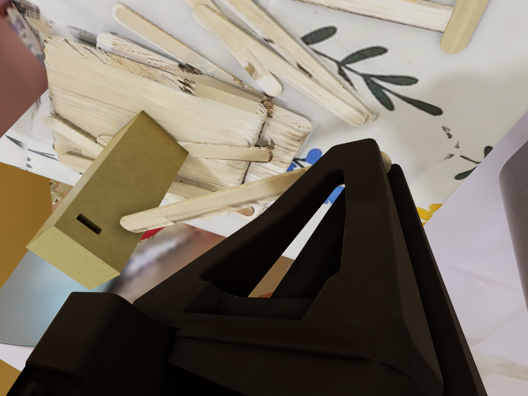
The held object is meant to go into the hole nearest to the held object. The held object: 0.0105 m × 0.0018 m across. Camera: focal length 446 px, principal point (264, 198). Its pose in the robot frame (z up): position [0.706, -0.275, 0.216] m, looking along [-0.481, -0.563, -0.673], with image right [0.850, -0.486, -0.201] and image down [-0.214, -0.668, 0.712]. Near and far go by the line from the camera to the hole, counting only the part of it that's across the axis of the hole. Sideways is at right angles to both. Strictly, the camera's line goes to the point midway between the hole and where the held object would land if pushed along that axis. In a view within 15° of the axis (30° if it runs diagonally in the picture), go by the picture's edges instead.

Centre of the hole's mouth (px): (89, 224)
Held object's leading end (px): (124, 226)
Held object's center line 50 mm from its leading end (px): (208, 205)
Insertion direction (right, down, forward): [-0.71, 0.37, 0.60]
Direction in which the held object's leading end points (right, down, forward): [-0.81, 0.20, 0.55]
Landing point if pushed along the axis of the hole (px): (111, 234)
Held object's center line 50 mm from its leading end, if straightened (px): (194, 182)

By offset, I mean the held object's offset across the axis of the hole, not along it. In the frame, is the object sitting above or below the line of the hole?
Below

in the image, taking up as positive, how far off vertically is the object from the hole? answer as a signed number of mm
-9.2 mm

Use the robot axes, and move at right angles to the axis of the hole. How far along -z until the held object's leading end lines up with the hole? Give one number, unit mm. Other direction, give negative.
-2.0

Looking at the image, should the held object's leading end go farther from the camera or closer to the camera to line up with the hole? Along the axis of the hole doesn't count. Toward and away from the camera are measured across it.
Closer

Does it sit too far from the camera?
Yes.

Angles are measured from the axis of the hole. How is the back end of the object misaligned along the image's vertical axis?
Tilted down

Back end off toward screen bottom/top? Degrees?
Toward screen bottom, 11.6°

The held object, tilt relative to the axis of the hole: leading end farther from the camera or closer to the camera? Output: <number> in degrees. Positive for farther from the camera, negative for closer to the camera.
-0.5

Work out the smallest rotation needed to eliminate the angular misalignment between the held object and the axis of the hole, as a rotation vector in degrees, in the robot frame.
[-1, 4, 11]

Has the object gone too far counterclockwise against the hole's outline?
Yes

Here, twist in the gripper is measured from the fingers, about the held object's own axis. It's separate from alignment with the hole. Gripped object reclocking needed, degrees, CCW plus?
-4.3°

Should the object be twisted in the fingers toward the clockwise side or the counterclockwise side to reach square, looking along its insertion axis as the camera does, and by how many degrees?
the clockwise side, 4.3 degrees

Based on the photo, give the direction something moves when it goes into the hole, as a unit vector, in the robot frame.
[-0.97, -0.24, 0.00]

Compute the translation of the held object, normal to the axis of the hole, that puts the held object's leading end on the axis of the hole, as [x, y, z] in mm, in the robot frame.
[-2.5, 10.5, 2.0]
